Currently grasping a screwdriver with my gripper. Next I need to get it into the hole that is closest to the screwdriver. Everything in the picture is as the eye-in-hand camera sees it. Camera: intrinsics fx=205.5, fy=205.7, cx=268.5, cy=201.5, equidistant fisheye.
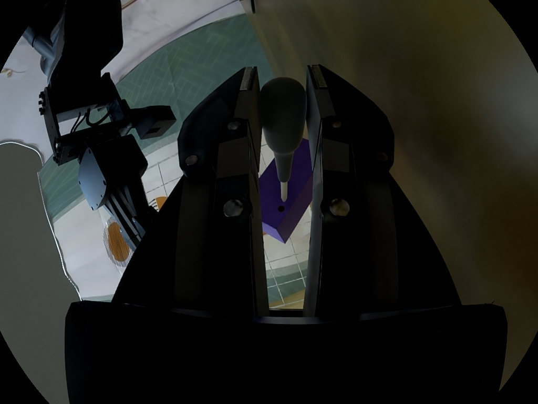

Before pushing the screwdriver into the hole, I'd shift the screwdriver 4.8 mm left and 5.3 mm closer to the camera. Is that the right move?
No. Swing the screwdriver's back end 9 degrees left and 5 degrees farther from the camera, pivoting on its leading end. Then make that move, and slide it straight in.
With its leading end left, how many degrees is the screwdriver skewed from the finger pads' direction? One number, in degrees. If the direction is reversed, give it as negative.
1
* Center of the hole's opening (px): (281, 208)
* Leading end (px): (284, 200)
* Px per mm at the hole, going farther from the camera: 1.1
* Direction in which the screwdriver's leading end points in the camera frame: [0.07, 0.44, 0.90]
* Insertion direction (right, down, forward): [0.24, 0.46, 0.86]
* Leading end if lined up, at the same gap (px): (280, 207)
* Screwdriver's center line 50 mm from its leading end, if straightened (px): (270, 163)
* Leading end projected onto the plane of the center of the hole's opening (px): (284, 201)
